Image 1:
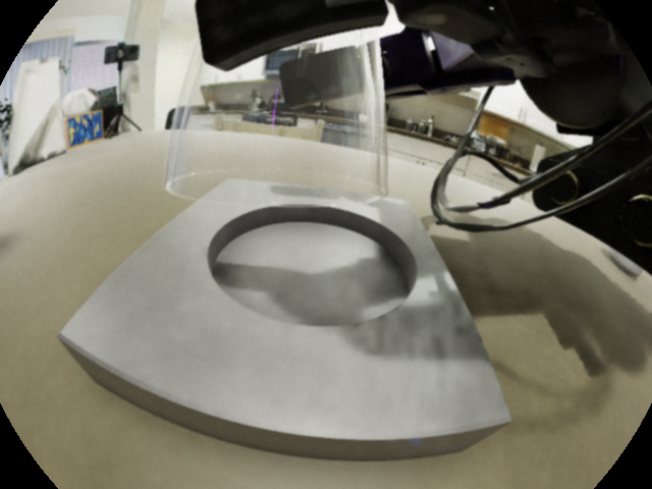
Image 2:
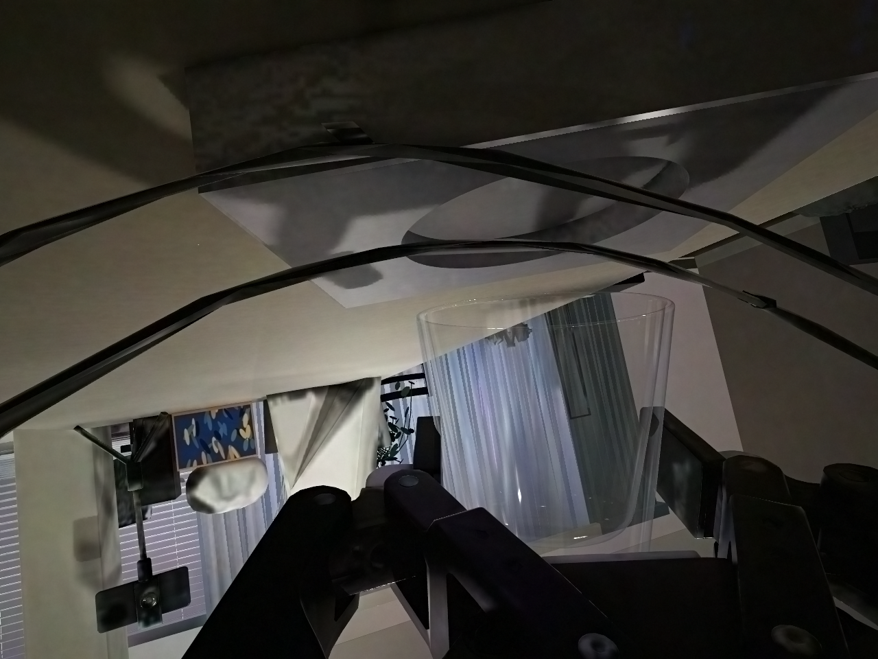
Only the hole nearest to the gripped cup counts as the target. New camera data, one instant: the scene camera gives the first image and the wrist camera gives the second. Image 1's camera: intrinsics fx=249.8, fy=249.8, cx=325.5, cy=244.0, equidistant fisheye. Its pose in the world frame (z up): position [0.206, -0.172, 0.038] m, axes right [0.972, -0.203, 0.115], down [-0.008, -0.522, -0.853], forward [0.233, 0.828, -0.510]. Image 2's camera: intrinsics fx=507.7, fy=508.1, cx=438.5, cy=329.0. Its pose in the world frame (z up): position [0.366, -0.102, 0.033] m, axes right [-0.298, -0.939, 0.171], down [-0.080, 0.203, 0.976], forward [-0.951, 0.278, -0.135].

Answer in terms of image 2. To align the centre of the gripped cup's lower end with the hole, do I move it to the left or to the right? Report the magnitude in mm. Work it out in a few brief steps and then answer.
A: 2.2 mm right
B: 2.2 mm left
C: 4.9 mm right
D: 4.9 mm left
Leading end at (538, 313), hole at (538, 225)
Gap along the axis ≈ 22.5 mm
Pushed straight in, it lands at (524, 243)
Its miss has a component of 16.9 px to the left
Scale that way ≈ 3.44 px/mm
Offset = 16.9 / 3.44 = 4.9 mm
Final answer: C
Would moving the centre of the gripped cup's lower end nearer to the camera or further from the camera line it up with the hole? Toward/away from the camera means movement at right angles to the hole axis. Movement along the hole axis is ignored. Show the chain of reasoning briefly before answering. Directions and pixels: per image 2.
Image 2: leading end at (538, 313), hole at (538, 225)
Image 1: leading end at (276, 180), hole at (314, 244)
Let g be the gap along the axis, d the offset away from image 2's camera, and s the offset to the right in image 2
s ≈ -4.9 mm
In image 2 it looks 25.9 mm out along the axis: 0.96 g + 0.29 d + 0.01 s = 25.9
In image 1 it looks -15.6 mm across the axis (right is positive): -0.99 d + 0.15 s = -15.6
Solving: g = 22.5 mm, d = 15.0 mm
Final answer: Nearer
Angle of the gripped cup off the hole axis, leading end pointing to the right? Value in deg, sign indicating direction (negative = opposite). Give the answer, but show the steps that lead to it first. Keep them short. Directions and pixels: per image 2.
Leading end at (538, 313)
50 mm back along its center line: (546, 480)
If it were straight, that would be at (572, 479)
The difference has a component of 25.6 px to the left
At about 3.44 px/mm, that's 25.6 / 3.44 = 7.4 mm
Its back end leans asin(7.4 / 50) = 9° that way, so its leading end points to the right
Final answer: +9
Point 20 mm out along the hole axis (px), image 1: (320, 193)
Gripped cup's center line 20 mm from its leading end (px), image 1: (280, 122)
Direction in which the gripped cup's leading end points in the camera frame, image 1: [-0.10, 0.92, 0.38]
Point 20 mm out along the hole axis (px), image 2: (552, 294)
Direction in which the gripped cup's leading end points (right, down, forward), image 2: [-0.03, -0.99, 0.11]
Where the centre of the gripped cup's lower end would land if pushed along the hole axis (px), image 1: (274, 236)
